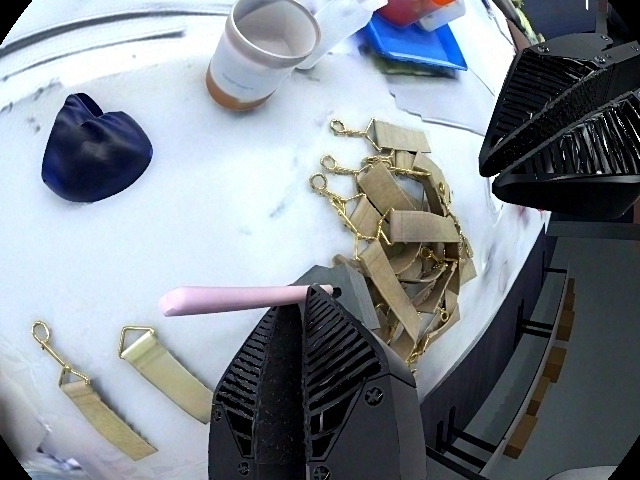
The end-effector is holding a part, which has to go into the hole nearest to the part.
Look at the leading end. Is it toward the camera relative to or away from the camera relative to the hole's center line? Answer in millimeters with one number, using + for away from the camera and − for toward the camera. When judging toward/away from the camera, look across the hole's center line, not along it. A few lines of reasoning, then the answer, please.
Leading end at (323, 292), hole at (331, 294)
Gap along the axis ≈ 16.8 mm
Pushed straight in, it lands at (334, 295)
Its miss has a component of 3.9 px toward the camera
Scale that way ≈ 1.65 px/mm
Offset = 3.9 / 1.65 = 2.4 mm
Final answer: -2.4
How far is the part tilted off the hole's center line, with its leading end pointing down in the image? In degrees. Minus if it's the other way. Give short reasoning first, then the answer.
Leading end at (323, 292)
50 mm back along its center line: (262, 298)
If it were straight, that would be at (268, 275)
The difference has a component of 24.0 px down in the image
At about 2.96 px/mm, that's 24.0 / 2.96 = 8.1 mm
Its back end leans asin(8.1 / 50) = 9° that way, so its leading end points up in the image
Final answer: -9
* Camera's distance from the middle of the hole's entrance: 14.7 cm
